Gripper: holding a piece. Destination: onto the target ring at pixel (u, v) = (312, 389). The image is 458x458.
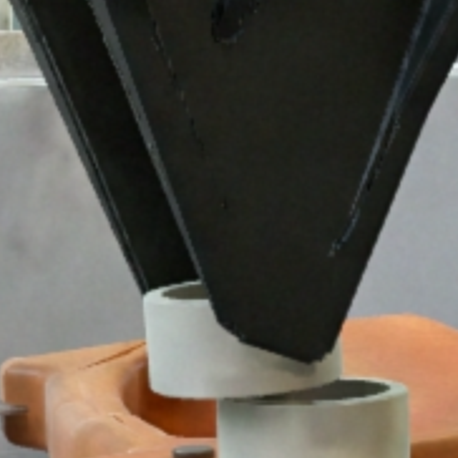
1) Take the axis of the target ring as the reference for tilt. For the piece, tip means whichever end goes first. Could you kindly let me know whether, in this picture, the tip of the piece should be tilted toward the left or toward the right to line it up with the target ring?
The tip should be tilted toward the left.
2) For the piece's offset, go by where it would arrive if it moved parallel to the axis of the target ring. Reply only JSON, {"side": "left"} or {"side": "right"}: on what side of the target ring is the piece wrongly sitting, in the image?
{"side": "left"}
